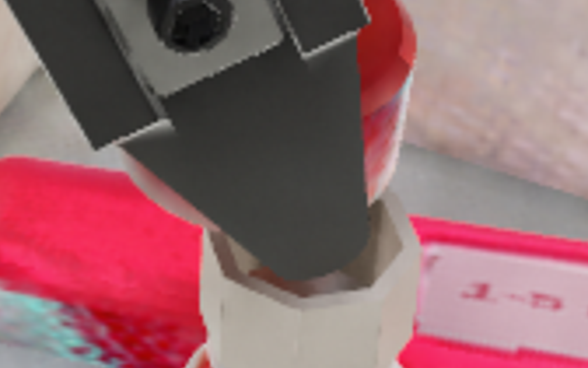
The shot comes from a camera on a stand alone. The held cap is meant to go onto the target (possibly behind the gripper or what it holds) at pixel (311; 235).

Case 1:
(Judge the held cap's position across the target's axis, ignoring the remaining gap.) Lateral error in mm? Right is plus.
-5.1 mm
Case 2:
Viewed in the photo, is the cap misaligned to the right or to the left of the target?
Left
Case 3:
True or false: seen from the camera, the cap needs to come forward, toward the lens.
True
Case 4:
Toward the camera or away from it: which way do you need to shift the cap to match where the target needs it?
Toward
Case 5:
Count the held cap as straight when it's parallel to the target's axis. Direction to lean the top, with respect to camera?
Away from the camera.
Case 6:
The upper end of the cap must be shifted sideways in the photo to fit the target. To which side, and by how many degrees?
Left, 2°
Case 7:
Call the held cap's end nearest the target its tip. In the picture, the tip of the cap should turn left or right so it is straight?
right
